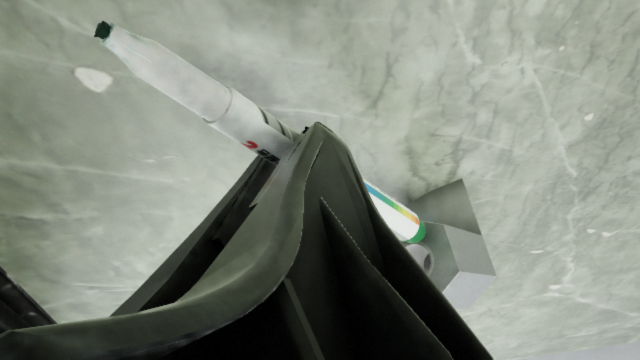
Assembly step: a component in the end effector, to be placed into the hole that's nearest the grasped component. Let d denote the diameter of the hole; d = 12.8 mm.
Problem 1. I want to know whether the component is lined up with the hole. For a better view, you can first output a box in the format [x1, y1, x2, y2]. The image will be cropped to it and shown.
[330, 160, 470, 300]
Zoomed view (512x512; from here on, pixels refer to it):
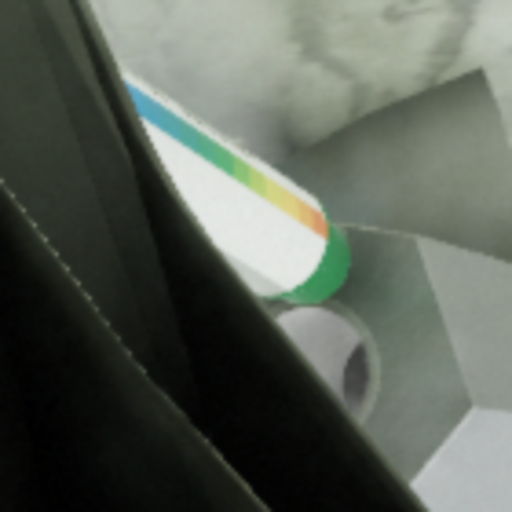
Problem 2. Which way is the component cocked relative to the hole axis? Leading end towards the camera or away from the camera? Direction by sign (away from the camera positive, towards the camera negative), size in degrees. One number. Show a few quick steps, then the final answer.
Leading end at (311, 263)
20 mm back along its center line: (212, 199)
If it were straight, that would be at (217, 240)
The difference has a component of 14.4 px away from the camera
At about 9.76 px/mm, that's 14.4 / 9.76 = 1.5 mm
Its rear end leans asin(1.5 / 20) = 4° that way, so its leading end points towards the camera
=> -4
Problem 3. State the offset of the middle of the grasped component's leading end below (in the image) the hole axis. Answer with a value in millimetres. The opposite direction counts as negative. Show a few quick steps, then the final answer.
Leading end at (311, 263), hole at (308, 372)
Gap along the axis ≈ 2.3 mm
Pushed straight in, it lands at (321, 265)
Its miss has a component of 107.0 px up in the image
Scale that way ≈ 10.11 px/mm
Offset = 107.0 / 10.11 = 10.6 mm
=> -10.6
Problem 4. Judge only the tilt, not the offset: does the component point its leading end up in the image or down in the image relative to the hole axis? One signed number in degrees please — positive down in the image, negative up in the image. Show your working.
Leading end at (311, 263)
20 mm back along its center line: (212, 199)
If it were straight, that would be at (217, 240)
The difference has a component of 39.5 px up in the image
At about 10.99 px/mm, that's 39.5 / 10.99 = 3.6 mm
Its rear end leans asin(3.6 / 20) = 10° that way, so its leading end points down in the image
=> 10
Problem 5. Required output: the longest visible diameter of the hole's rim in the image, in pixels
131 px
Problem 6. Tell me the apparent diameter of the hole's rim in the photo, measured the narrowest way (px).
119 px
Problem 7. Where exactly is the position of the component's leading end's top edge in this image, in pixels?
(322, 220)
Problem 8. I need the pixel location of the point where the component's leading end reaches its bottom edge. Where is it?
(299, 306)
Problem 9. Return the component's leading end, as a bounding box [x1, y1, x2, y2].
[270, 220, 352, 306]
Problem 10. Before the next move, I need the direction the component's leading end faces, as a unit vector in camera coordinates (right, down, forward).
[0.58, 0.36, 0.73]
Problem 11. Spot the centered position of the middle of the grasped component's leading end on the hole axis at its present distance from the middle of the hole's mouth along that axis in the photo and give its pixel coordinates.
(298, 370)
